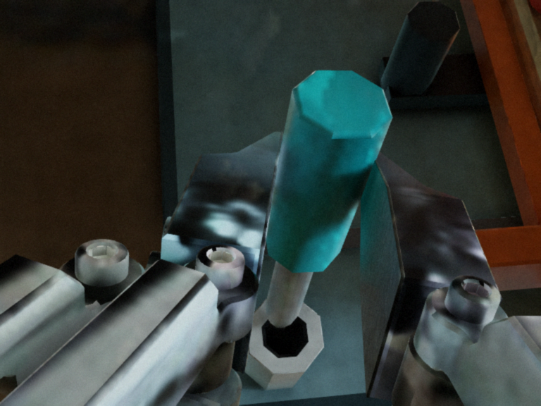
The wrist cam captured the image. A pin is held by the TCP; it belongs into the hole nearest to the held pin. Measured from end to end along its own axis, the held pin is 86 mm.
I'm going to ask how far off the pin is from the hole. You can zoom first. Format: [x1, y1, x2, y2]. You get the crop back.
[230, 230, 350, 350]
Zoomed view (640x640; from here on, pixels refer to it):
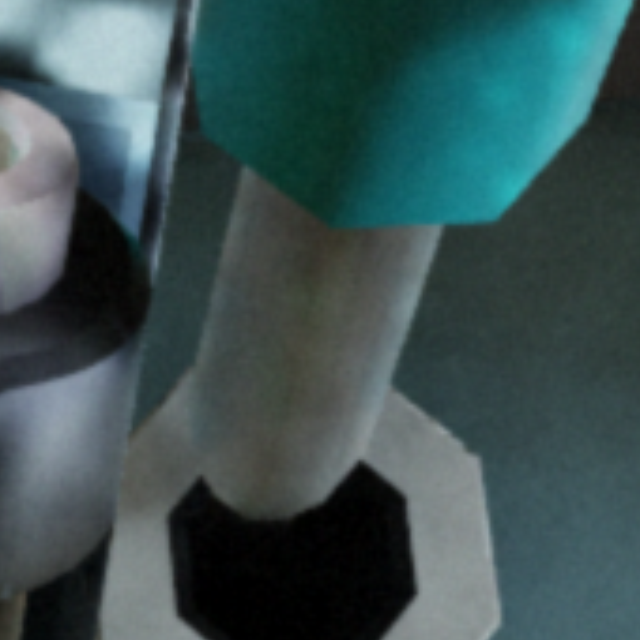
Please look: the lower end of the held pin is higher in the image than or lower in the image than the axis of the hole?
higher
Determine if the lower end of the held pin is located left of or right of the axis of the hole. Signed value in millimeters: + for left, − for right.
+2.0
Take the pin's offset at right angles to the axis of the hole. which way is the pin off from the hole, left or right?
left
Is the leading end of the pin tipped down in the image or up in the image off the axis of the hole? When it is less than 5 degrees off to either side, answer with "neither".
down
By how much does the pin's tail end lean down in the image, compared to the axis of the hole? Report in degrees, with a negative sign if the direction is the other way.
-13
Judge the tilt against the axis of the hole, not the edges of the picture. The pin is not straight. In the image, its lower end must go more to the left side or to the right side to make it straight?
right
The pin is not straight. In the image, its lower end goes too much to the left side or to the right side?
left
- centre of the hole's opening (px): (292, 554)
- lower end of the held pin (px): (260, 477)
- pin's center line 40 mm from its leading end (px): (379, 70)
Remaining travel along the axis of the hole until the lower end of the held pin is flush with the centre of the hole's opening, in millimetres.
Unclear when looking along the axis: roughly 0 to 15 mm. A look from the side would settle it.
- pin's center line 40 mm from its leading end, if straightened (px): (335, 264)
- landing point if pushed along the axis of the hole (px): (254, 493)
